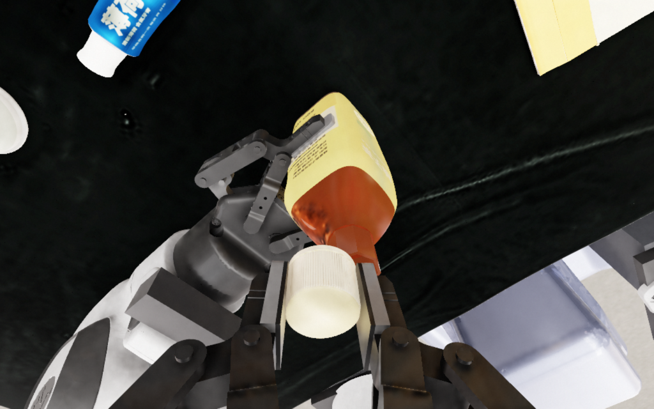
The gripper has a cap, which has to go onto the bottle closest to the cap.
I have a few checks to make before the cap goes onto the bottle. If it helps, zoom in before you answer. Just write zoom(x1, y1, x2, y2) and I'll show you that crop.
zoom(190, 179, 420, 409)
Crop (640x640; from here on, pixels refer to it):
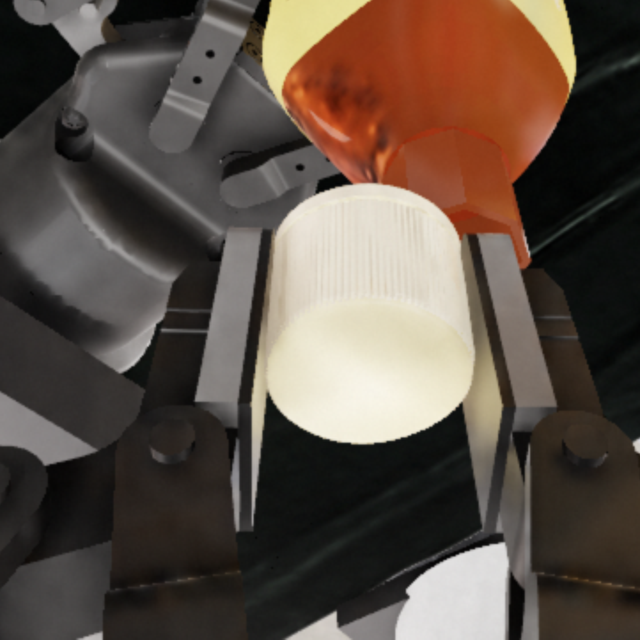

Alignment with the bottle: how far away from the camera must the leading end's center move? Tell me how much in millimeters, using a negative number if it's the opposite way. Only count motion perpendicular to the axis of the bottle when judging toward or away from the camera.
6.6

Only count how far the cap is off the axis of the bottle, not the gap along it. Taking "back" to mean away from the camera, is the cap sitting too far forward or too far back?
too far forward
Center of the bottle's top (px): (459, 260)
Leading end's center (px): (367, 256)
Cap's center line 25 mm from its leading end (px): (371, 376)
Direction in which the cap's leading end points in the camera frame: [-0.03, -0.51, 0.86]
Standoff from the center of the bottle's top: 3.8 mm
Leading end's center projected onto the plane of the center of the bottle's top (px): (367, 240)
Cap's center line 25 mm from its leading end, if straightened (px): (374, 377)
